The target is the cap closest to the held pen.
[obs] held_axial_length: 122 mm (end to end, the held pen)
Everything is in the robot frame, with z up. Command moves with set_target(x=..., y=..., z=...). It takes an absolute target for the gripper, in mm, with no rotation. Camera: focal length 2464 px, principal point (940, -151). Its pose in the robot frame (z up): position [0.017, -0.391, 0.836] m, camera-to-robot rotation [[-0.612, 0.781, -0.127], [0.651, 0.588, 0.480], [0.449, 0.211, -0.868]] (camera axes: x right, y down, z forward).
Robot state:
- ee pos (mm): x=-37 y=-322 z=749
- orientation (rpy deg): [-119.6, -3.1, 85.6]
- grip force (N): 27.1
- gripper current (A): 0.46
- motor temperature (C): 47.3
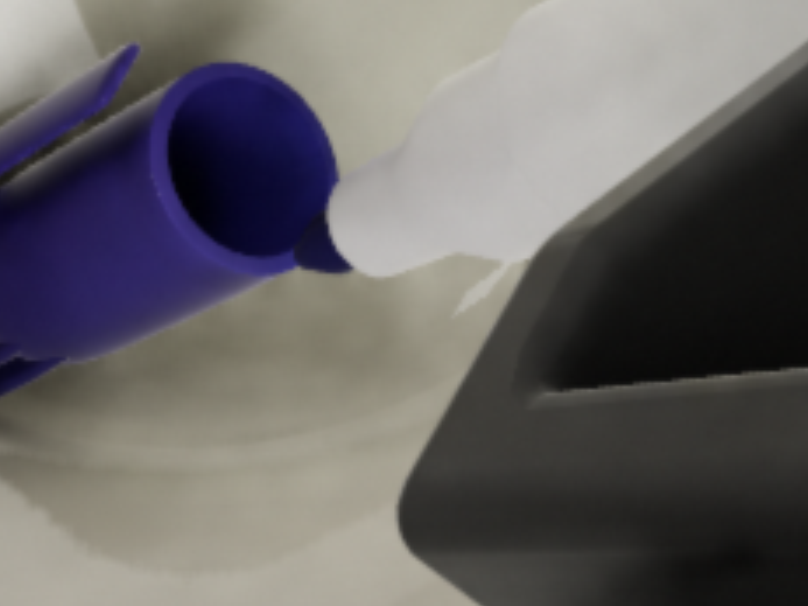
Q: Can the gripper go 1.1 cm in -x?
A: set_target(x=-48, y=-322, z=749)
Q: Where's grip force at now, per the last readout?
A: 27.1 N
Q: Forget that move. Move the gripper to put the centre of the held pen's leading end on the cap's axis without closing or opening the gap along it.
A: set_target(x=-43, y=-325, z=743)
